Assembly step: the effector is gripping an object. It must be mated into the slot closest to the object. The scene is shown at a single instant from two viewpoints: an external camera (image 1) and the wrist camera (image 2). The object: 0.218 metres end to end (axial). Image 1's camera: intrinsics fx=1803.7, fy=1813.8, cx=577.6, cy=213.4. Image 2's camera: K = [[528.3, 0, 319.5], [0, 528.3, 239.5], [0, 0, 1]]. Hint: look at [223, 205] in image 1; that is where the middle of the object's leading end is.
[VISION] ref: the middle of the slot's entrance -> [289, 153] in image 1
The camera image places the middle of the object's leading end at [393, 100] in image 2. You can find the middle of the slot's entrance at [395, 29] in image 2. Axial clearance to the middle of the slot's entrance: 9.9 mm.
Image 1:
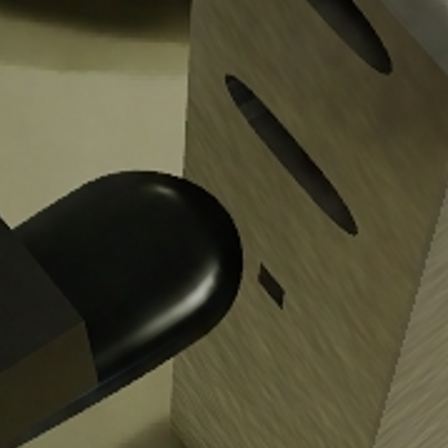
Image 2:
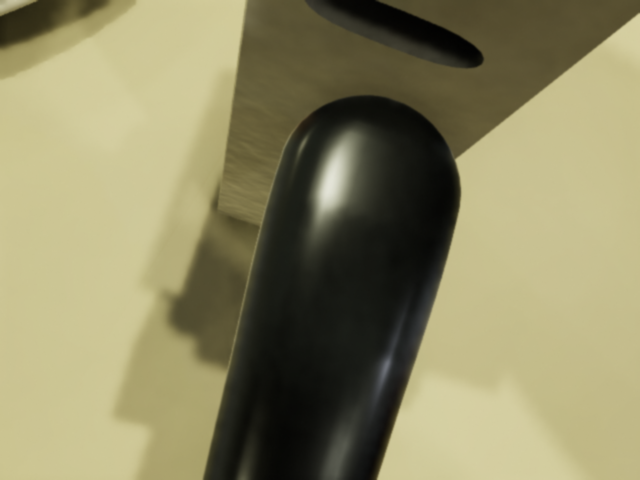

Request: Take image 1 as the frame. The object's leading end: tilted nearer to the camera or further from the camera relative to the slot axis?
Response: nearer

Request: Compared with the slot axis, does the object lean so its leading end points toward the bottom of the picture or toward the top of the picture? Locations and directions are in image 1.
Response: up

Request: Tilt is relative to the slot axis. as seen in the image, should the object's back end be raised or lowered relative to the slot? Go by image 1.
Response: it should be raised.

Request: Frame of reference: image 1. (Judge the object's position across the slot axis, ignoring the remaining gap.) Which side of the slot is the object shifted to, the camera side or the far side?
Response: The camera side, 1.6 mm.

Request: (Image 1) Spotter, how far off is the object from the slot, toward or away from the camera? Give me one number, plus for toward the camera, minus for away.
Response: +1.6 mm

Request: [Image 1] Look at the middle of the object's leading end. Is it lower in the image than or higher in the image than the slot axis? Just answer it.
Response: lower

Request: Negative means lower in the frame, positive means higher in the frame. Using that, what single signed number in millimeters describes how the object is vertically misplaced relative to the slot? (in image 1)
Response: -1.2 mm
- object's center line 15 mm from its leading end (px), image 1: [101, 287]
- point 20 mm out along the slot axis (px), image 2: [356, 175]
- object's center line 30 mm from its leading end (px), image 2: [328, 358]
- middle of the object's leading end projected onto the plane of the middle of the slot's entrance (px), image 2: [411, 30]
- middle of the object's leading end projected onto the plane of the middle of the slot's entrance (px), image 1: [300, 160]
